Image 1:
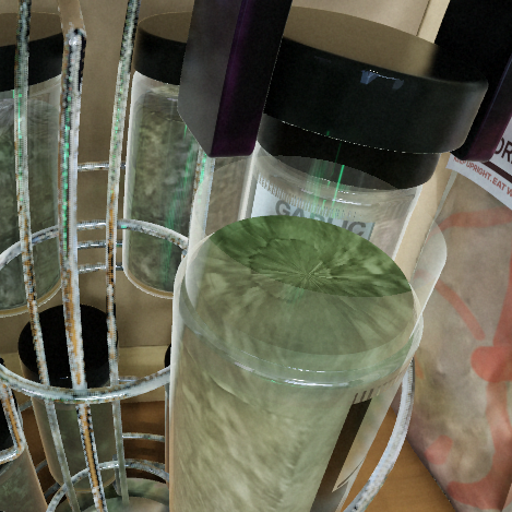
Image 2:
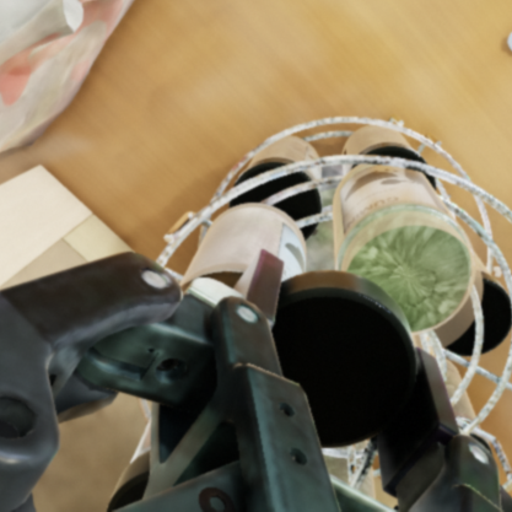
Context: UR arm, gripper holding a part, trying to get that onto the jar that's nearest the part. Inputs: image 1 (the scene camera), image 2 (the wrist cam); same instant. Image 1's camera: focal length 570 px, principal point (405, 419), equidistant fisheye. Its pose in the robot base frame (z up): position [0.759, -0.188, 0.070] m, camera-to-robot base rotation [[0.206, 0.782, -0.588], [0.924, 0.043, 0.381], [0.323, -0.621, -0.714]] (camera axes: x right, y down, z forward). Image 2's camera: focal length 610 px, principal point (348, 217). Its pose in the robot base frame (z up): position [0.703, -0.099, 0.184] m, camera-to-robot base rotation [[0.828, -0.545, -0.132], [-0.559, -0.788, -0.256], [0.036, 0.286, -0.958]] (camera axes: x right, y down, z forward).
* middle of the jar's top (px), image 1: (307, 275)
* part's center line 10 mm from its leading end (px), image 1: (364, 49)
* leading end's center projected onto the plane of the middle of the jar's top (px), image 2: (327, 312)
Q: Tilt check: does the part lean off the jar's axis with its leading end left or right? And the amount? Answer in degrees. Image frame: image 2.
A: right, 1 deg
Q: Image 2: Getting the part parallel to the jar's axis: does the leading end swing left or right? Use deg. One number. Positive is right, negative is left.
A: -1
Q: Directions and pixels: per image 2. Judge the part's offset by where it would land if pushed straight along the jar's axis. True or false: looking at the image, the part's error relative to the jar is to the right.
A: False
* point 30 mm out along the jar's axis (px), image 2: (422, 321)
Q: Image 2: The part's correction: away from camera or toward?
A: Toward the camera.
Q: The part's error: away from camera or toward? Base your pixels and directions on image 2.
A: Away from the camera.
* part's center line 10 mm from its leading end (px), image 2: (326, 368)
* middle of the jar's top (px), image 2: (407, 276)
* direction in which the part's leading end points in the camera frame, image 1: [-0.33, 0.63, 0.70]
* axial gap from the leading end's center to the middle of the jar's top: 22.3 mm
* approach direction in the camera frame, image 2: [-0.04, -0.29, 0.96]
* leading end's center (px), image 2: (327, 348)
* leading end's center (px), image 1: (347, 99)
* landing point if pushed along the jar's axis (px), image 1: (316, 199)
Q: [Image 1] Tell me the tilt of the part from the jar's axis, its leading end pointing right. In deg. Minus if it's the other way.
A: 0
